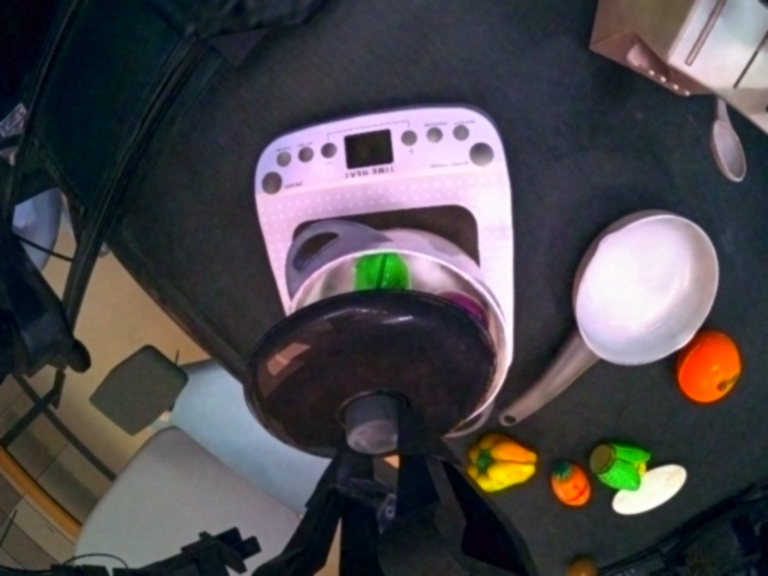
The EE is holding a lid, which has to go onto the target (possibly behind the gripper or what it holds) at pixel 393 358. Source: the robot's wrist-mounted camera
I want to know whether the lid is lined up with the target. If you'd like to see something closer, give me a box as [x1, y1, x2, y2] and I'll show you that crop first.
[160, 126, 610, 576]
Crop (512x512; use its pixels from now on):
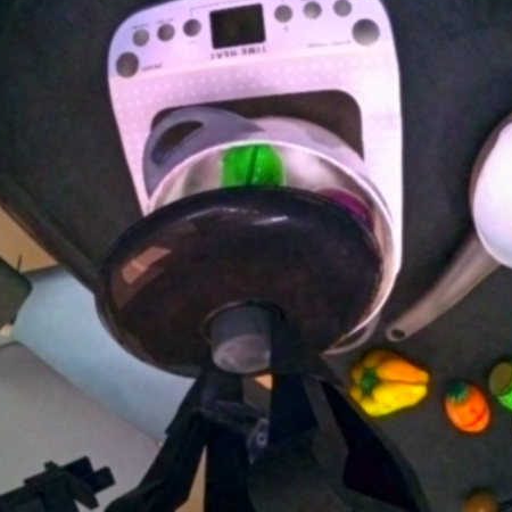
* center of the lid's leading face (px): (242, 299)
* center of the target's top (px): (265, 265)
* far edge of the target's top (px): (241, 348)
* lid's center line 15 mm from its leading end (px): (247, 330)
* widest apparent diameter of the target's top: 259 px
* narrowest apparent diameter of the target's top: 209 px
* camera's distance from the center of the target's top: 18.8 cm
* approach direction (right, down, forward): [0.16, -0.43, 0.89]
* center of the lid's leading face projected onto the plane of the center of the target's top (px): (252, 264)
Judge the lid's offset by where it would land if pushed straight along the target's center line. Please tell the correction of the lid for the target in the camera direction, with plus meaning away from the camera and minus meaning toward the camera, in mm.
-1.7 mm
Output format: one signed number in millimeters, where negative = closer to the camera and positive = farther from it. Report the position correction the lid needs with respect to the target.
-1.7
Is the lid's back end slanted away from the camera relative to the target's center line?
yes
